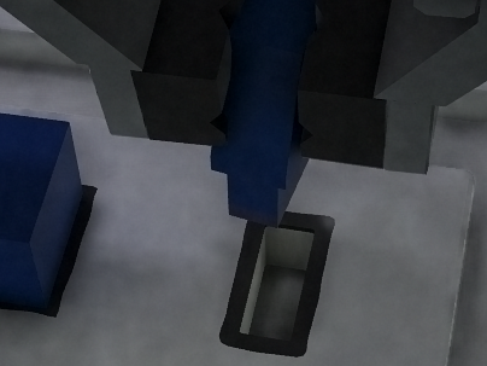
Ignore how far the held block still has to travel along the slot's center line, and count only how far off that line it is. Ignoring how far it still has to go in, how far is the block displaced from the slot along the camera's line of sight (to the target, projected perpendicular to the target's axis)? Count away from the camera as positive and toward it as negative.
+1.9 mm
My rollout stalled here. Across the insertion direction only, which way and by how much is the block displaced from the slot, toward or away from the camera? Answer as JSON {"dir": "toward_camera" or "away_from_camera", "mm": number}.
{"dir": "away_from_camera", "mm": 1.9}
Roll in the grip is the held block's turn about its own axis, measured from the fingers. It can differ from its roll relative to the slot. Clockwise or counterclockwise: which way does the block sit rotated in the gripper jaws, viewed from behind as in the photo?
Clockwise
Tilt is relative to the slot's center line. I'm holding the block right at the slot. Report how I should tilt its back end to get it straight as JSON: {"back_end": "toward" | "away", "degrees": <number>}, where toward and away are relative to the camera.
{"back_end": "toward", "degrees": 2}
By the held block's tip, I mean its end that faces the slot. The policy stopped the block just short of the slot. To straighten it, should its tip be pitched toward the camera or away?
Its tip should be pitched away from the camera.
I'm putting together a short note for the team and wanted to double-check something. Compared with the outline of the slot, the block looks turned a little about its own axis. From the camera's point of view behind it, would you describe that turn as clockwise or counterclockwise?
Clockwise
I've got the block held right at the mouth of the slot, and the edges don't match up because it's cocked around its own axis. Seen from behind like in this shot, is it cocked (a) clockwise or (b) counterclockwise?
a
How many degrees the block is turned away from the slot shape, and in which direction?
9° clockwise
